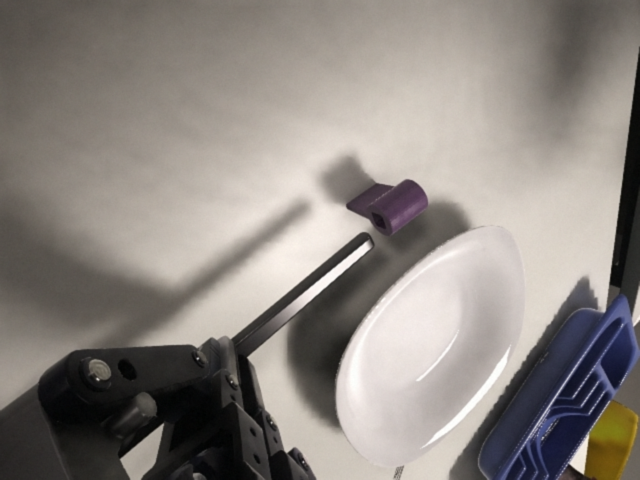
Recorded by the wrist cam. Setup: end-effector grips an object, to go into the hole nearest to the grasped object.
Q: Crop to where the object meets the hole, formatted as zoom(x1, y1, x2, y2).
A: zoom(330, 180, 450, 300)
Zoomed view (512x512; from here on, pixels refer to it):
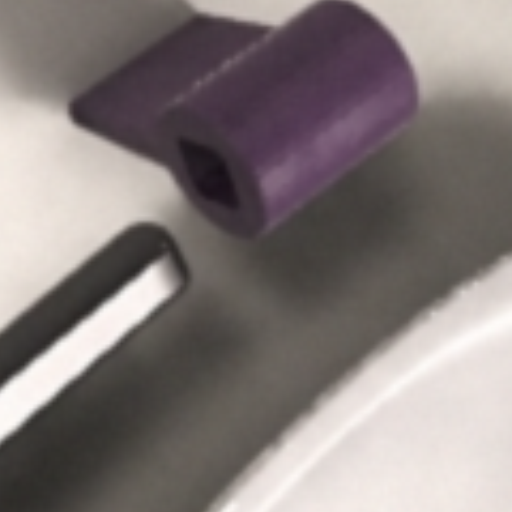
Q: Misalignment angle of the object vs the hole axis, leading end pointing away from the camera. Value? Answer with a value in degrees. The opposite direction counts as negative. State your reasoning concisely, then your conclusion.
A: If it were straight, the object would be seen about 68° from end-on
It's seen about 71° from end-on
Its tail end leans 71 - 68 = 3° farther from the camera, so its leading end points closer to the camera
=> -3
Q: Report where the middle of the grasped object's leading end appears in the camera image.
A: (171, 244)
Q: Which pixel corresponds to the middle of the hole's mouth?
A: (208, 174)
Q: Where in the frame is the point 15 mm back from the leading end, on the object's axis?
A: (89, 312)
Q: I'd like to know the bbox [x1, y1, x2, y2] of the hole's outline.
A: [173, 134, 244, 215]
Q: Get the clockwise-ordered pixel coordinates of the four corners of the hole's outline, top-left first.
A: (173, 134), (222, 152), (244, 215), (195, 194)
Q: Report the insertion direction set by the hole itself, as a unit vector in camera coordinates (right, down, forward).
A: [0.79, -0.56, 0.25]
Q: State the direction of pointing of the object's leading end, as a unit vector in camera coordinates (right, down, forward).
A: [0.76, -0.61, 0.21]
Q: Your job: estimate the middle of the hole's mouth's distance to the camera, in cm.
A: 18.8 cm
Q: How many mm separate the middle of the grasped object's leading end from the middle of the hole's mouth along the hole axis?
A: 11.3 mm
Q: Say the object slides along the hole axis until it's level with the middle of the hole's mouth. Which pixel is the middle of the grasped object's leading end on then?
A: (233, 198)
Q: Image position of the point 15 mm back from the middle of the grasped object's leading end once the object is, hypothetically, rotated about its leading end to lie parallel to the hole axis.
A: (87, 307)
